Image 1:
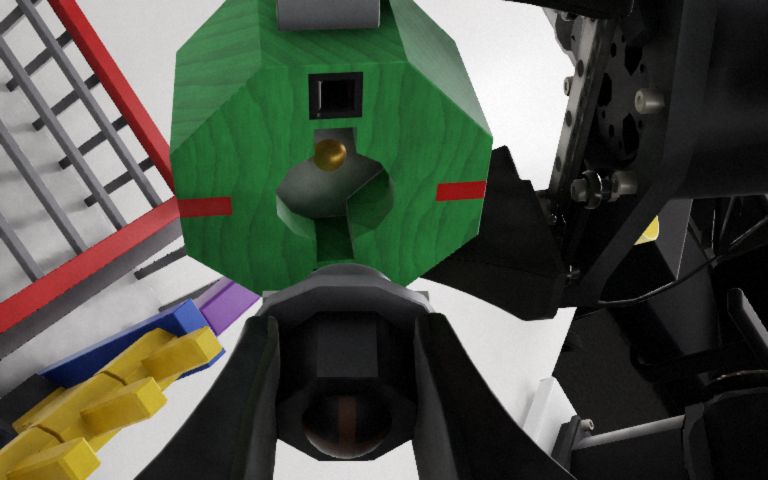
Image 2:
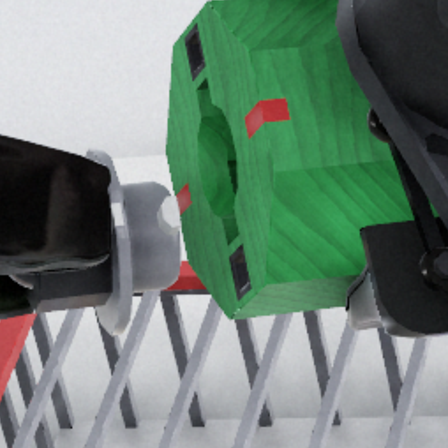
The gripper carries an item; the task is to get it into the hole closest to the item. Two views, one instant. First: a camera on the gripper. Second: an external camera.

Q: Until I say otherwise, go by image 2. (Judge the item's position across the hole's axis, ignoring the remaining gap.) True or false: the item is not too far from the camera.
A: True
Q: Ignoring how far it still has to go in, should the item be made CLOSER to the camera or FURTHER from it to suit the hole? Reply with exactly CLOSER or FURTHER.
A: FURTHER
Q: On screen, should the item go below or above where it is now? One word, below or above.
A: above
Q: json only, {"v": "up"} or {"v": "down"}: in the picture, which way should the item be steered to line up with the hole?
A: {"v": "up"}
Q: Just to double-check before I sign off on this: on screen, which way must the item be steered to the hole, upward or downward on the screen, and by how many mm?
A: Upward, 14.9 mm
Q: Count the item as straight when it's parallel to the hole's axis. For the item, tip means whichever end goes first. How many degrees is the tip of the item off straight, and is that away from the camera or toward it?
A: 6.4°, toward the camera
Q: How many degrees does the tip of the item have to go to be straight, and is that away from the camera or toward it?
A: 6.4°, away from the camera
